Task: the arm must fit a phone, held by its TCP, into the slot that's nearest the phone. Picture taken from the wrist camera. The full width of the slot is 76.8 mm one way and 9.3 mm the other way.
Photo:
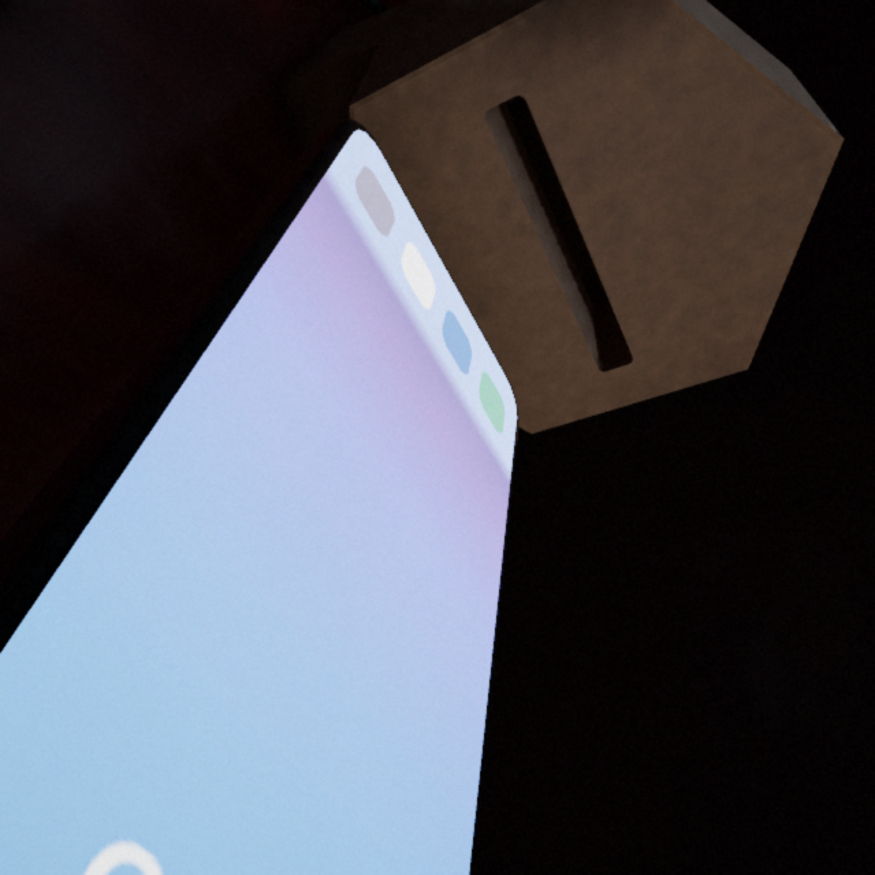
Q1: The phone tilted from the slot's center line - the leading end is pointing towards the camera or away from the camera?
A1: Away
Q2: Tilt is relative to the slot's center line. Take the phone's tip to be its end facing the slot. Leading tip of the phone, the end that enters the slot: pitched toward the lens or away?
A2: Away
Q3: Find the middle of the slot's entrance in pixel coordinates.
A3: (566, 250)
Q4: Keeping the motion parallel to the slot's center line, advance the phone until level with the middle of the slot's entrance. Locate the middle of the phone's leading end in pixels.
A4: (442, 222)
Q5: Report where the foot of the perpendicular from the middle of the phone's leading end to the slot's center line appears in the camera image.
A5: (570, 307)
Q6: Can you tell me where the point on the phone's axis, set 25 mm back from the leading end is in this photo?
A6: (413, 338)
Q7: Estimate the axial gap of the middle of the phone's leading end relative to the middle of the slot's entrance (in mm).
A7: 25
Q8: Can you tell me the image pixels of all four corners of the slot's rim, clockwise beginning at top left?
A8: (482, 112), (522, 92), (634, 362), (600, 373)
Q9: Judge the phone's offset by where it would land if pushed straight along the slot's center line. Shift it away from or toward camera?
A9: Away
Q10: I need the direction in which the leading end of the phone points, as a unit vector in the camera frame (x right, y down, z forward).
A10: [0.18, -0.63, 0.75]
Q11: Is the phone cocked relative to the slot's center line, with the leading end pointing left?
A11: No
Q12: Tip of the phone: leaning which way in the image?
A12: Right
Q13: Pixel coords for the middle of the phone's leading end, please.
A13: (433, 276)
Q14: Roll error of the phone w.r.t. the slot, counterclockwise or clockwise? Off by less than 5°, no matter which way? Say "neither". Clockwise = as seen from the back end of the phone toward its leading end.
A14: neither
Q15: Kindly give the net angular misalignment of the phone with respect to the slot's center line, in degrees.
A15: 4
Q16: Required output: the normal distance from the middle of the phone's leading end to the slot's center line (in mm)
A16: 31
